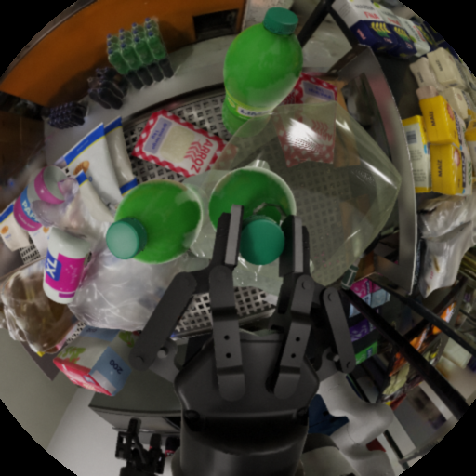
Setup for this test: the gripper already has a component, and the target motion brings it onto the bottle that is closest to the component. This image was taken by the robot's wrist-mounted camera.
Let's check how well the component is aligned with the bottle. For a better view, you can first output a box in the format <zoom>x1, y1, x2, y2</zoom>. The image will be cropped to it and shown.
<zoom>200, 170, 310, 280</zoom>
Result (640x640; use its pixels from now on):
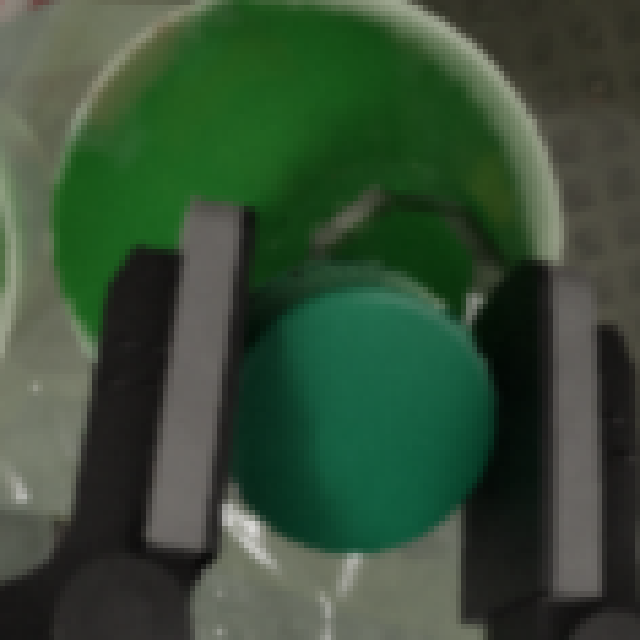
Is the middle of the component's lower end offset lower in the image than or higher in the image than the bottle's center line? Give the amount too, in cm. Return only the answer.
lower, 1.00 cm
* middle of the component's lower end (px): (337, 388)
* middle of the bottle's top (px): (416, 298)
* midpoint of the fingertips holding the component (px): (371, 318)
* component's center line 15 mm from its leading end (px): (360, 424)
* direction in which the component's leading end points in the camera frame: [-0.07, -0.26, 0.96]
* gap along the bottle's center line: 0.49 cm
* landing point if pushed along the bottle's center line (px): (330, 379)
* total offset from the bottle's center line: 1.46 cm
